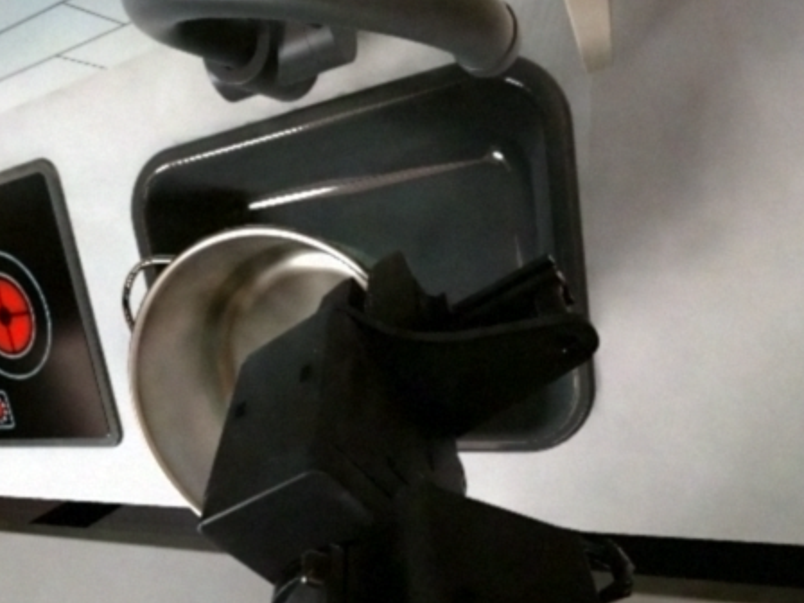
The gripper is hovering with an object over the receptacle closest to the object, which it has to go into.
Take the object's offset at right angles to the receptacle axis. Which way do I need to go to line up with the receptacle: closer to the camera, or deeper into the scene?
Deeper into the scene.

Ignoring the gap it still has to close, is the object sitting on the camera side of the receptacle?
Yes
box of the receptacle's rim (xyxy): [130, 58, 579, 440]
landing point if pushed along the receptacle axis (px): [365, 340]
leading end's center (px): [320, 366]
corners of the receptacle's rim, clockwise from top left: [130, 175], [544, 58], [579, 438], [189, 440]
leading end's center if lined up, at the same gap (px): [277, 307]
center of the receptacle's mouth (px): [328, 291]

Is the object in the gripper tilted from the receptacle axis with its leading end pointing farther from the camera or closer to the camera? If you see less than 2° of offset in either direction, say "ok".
farther
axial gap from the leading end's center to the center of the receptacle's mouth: 51.3 mm

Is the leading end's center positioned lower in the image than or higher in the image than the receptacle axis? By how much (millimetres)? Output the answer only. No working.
30.9 mm lower
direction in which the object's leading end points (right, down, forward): [0.37, -0.21, 0.90]
